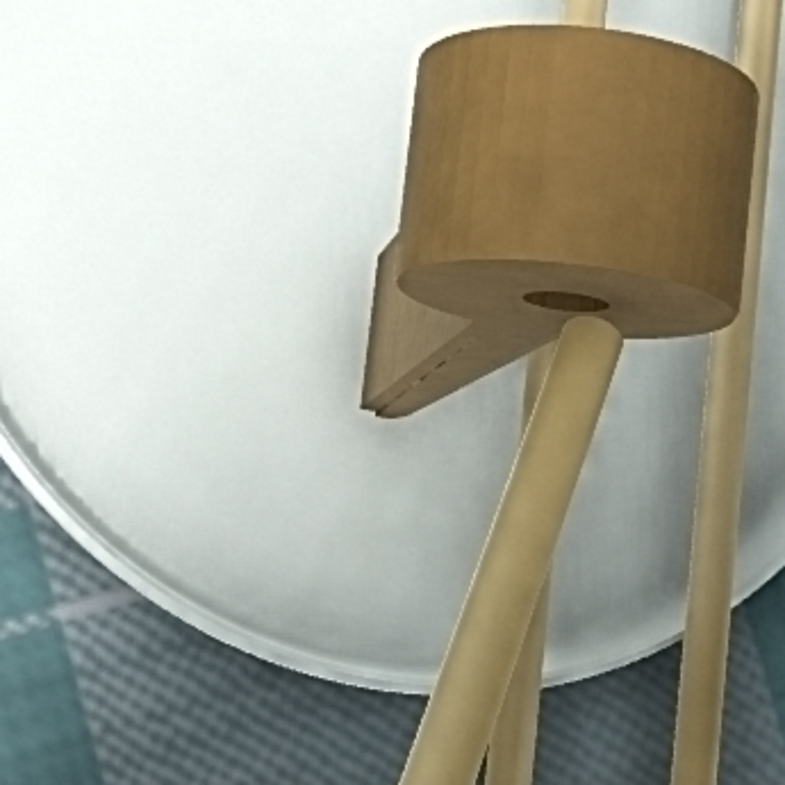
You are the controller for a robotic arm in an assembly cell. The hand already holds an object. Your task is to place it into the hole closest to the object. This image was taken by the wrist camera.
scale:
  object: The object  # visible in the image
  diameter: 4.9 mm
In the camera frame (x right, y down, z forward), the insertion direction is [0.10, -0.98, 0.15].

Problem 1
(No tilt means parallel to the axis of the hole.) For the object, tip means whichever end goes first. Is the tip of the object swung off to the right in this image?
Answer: Yes.

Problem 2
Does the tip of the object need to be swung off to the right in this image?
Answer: No.

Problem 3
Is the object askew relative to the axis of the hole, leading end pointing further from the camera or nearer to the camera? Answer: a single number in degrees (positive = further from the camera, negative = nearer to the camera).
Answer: 23

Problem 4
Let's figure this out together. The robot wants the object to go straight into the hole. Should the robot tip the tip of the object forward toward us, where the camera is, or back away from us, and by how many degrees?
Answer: Forward toward us, 23 degrees.

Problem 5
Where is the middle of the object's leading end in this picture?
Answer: (595, 331)

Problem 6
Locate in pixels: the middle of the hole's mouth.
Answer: (565, 301)

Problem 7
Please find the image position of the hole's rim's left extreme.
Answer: (521, 297)

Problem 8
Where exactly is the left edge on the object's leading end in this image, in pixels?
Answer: (565, 322)

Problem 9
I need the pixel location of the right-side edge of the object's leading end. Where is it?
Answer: (625, 339)

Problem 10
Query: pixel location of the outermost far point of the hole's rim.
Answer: (565, 310)

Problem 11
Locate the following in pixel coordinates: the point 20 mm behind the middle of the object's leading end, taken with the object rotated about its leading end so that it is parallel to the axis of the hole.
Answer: (569, 580)

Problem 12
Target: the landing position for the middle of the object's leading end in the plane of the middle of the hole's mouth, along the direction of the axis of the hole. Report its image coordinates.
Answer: (597, 305)

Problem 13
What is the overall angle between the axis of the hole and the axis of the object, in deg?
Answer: 26
